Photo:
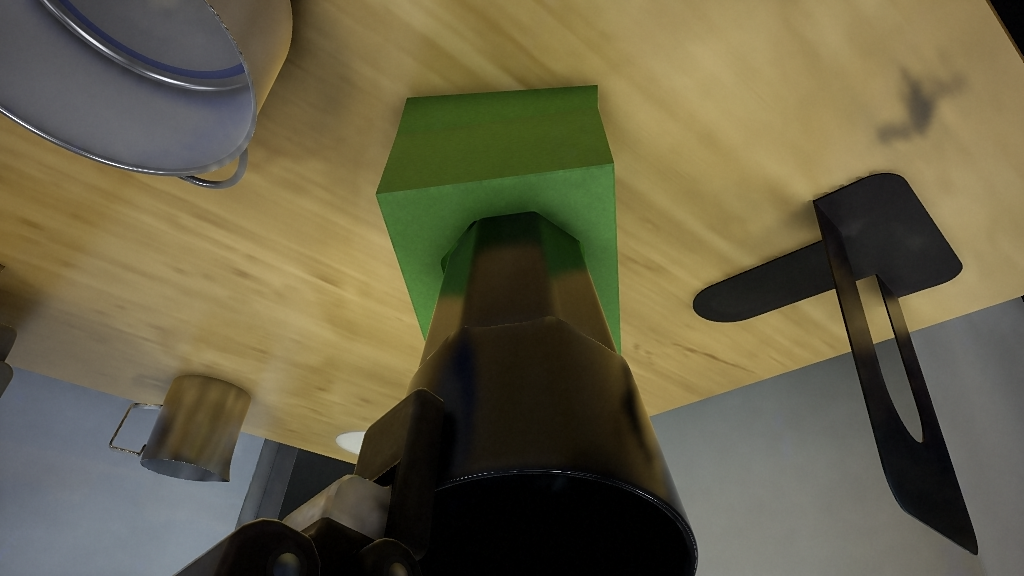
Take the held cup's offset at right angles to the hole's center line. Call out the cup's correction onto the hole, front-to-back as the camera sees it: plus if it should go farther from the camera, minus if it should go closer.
+6.1 mm
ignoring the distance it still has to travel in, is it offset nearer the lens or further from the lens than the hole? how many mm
nearer the lens, 6.1 mm
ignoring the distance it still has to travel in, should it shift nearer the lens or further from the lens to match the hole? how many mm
further from the lens, 6.1 mm
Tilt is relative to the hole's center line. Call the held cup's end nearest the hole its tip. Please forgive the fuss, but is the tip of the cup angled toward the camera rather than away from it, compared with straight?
No
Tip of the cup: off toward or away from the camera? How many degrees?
Away, 5°
